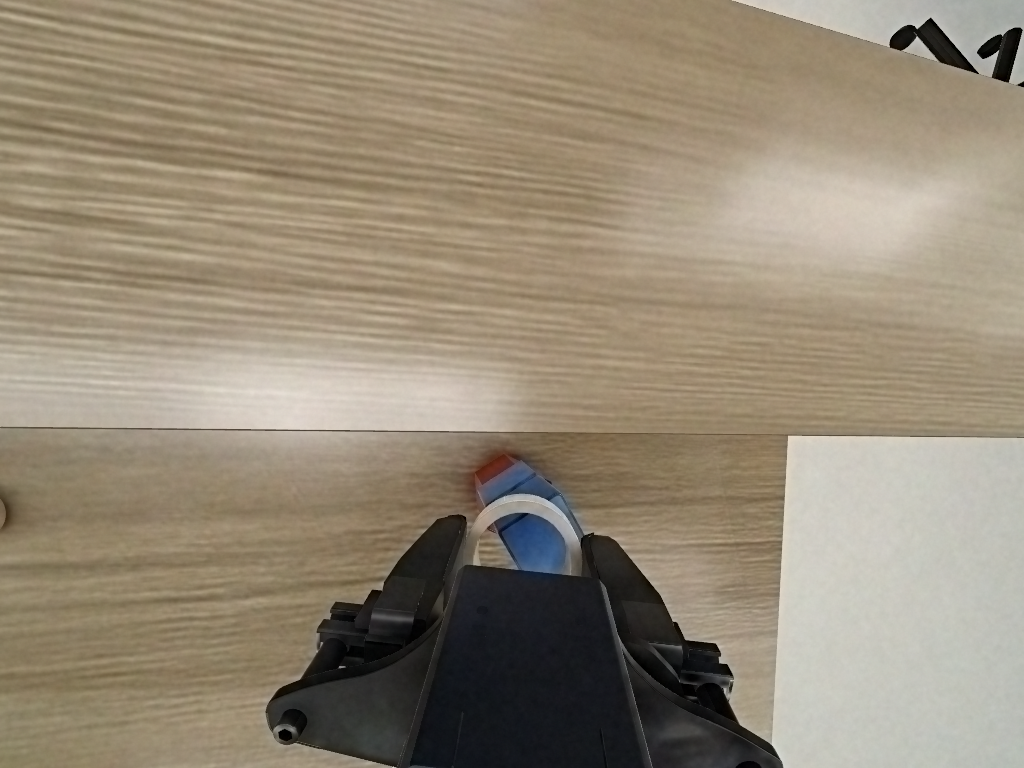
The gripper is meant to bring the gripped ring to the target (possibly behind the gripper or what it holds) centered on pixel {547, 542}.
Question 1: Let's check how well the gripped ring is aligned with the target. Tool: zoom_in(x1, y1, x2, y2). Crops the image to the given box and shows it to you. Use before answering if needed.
zoom_in(380, 400, 630, 650)
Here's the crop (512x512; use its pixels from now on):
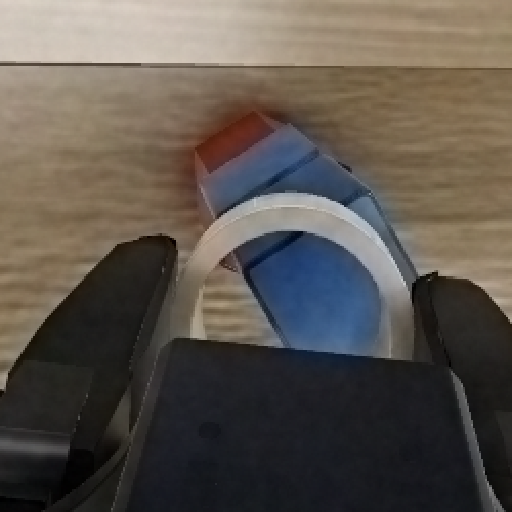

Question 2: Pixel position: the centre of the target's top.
[342, 291]

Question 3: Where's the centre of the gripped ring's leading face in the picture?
[290, 306]

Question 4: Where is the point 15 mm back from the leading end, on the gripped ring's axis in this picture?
[290, 333]

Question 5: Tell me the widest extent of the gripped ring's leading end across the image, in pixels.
235 px

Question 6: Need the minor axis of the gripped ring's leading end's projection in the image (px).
224 px

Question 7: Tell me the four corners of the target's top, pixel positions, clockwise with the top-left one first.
[237, 270], [369, 183], [441, 311], [314, 400]

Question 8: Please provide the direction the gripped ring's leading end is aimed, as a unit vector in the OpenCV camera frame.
[0.03, 0.12, 0.99]

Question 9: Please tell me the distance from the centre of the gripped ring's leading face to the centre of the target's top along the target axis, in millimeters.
6.3 mm

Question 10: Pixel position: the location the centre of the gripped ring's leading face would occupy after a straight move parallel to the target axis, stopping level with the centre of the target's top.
[282, 293]

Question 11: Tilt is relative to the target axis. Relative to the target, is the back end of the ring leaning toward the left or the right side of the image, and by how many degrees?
Toward the left side, 13.9 degrees

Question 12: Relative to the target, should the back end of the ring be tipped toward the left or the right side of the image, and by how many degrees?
Toward the right side, 13.9 degrees

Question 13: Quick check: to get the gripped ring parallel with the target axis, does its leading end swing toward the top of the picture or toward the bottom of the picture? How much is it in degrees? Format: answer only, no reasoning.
Up, 7.5 deg

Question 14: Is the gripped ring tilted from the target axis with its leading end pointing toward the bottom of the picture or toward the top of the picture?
Down
